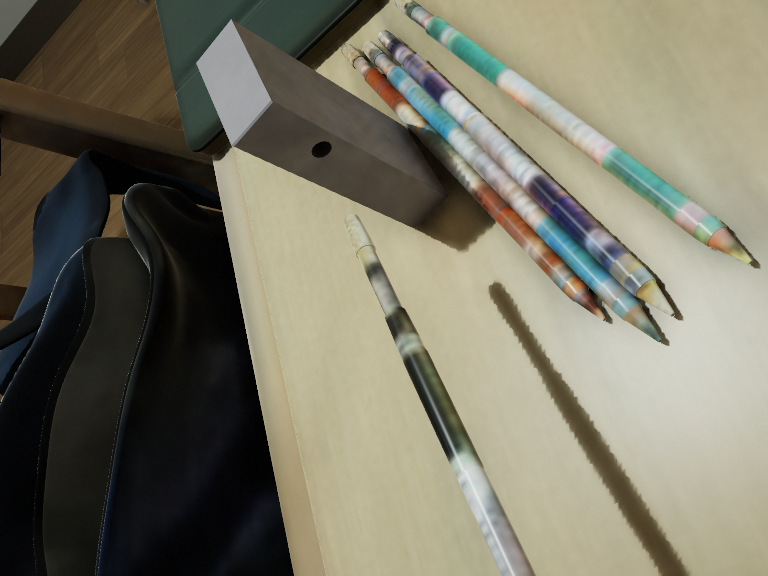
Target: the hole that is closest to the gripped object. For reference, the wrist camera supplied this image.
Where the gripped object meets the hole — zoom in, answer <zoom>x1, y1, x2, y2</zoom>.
<zoom>260, 110, 450, 300</zoom>
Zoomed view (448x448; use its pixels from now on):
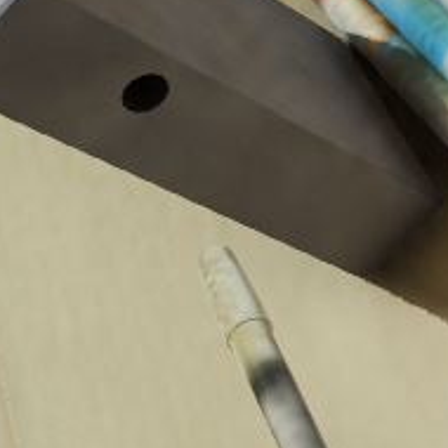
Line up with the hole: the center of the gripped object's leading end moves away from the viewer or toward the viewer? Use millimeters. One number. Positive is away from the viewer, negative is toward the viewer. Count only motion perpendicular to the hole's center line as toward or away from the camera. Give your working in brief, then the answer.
Leading end at [213, 257], hole at [145, 93]
Gap along the axis ≈ 27.1 mm
Pushed straight in, it lands at [146, 128]
Its miss has a component of 31.7 px away from the viewer
Scale that way ≈ 4.67 px/mm
Offset = 31.7 / 4.67 = 6.8 mm
Answer: -6.8
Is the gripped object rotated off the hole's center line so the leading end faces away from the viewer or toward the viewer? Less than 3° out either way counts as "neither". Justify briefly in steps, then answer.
If it were straight, the gripped object would be seen about 53° from end-on
It's seen about 49° from end-on
Its rear end leans 53 - 49 = 4° toward the viewer, so its leading end points away from the viewer
Answer: away
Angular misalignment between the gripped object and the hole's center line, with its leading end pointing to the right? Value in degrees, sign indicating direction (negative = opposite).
1
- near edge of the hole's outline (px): [137, 77]
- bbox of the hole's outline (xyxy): [121, 73, 168, 112]
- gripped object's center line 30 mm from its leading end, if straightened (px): [295, 418]
